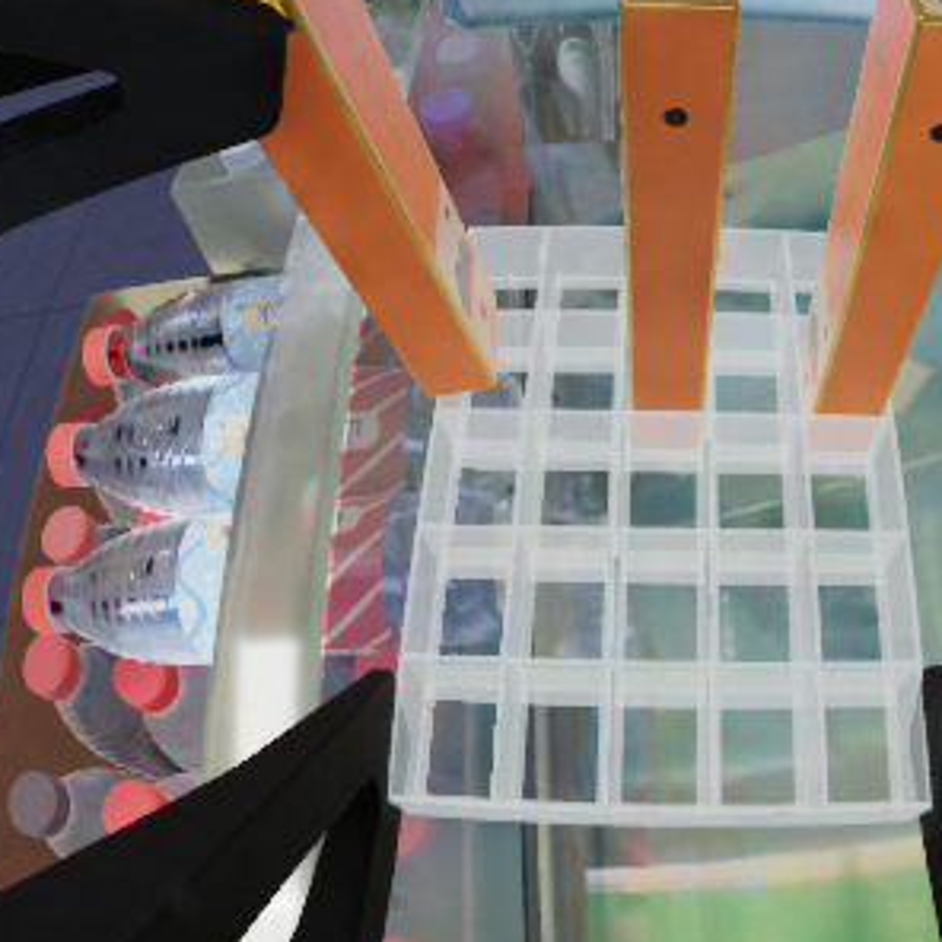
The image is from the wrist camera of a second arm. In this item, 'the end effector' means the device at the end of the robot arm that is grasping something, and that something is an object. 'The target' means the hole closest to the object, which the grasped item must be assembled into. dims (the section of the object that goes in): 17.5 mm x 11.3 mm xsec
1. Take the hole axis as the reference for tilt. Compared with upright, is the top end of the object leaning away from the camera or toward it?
toward
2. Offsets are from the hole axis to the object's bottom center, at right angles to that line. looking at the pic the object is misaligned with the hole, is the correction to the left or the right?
to the right
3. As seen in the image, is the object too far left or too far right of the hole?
Too far left
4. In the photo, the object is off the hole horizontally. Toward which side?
The left side
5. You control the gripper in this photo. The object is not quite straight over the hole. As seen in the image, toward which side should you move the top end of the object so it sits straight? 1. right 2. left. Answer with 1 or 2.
1
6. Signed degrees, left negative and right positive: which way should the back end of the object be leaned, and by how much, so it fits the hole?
+8.3°
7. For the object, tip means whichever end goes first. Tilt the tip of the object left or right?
Left
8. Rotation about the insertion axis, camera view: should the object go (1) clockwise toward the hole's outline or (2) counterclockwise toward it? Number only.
1
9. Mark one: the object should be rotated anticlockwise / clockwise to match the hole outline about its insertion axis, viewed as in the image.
clockwise
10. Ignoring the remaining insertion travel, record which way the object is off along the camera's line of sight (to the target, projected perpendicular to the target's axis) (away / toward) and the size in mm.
Away, 1.4 mm
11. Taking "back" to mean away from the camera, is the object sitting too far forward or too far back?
too far back
